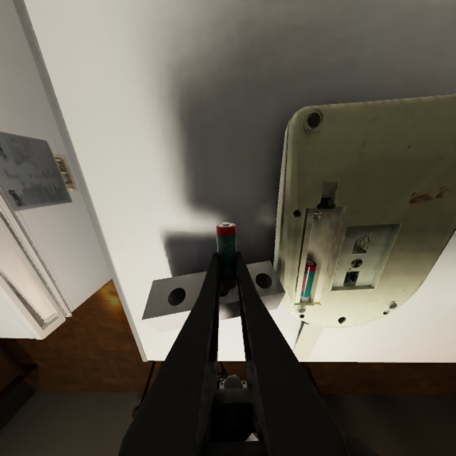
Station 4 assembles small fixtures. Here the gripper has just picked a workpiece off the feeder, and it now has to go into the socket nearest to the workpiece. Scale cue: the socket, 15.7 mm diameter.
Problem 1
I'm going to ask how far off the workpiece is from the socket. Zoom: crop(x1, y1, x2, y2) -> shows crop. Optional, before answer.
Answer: crop(170, 200, 300, 330)
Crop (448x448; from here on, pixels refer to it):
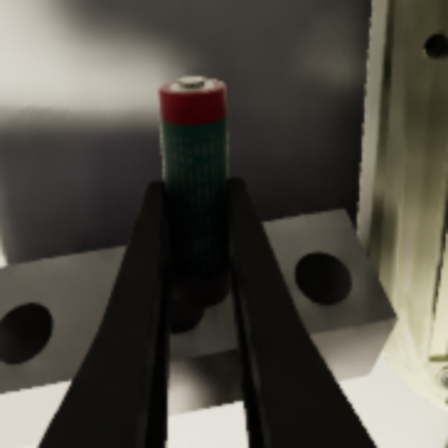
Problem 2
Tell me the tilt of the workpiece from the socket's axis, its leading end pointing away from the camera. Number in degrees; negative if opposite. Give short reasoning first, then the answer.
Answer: If it were straight, the workpiece would be seen about 27° from end-on
It's seen about 51° from end-on
Its rear end leans 51 - 27 = 24° farther from the camera, so its leading end points closer to the camera
So: -24
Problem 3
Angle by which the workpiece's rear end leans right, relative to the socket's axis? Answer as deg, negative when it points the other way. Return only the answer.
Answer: 4
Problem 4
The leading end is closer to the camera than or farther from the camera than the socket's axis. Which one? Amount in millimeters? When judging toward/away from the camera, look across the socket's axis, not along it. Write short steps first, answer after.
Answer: Leading end at (201, 288), socket at (177, 303)
Gap along the axis ≈ 20.7 mm
Pushed straight in, it lands at (205, 326)
Its miss has a component of 27.1 px closer to the camera
Scale that way ≈ 3.75 px/mm
Offset = 27.1 / 3.75 = 7.2 mm
So: Closer, 7.2 mm
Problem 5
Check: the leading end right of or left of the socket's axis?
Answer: Right
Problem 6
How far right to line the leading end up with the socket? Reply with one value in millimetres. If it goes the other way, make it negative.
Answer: -6.7
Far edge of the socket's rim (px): (174, 277)
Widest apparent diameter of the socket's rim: 59 px
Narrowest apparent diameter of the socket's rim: 55 px
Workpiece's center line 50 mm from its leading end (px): (191, 81)
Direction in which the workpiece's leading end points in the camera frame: [0.04, 0.96, 0.28]
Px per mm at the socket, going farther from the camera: 3.6
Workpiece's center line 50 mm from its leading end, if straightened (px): (187, 138)
